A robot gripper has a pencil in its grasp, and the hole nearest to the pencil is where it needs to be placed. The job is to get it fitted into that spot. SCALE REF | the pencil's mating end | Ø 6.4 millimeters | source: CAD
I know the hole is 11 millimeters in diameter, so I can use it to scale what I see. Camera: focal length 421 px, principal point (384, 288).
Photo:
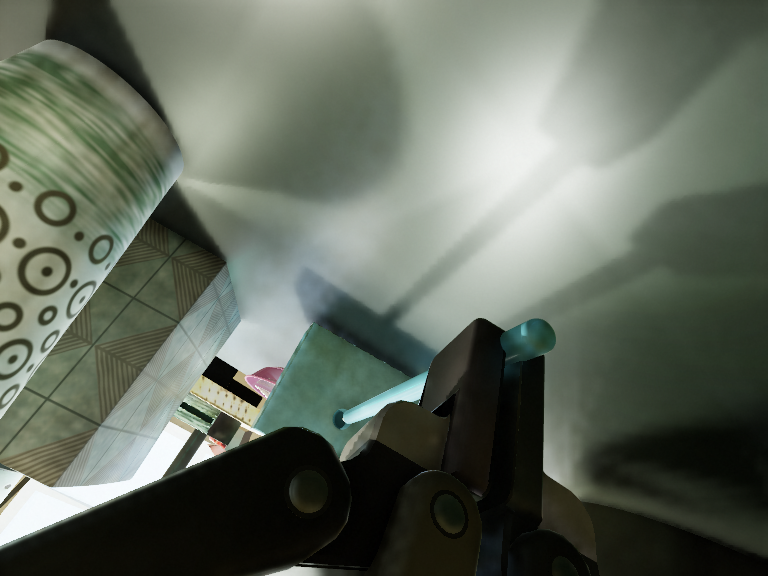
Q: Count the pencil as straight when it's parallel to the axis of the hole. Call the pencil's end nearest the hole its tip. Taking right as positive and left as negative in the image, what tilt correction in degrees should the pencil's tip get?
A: -3°
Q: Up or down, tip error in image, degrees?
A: Down 3°
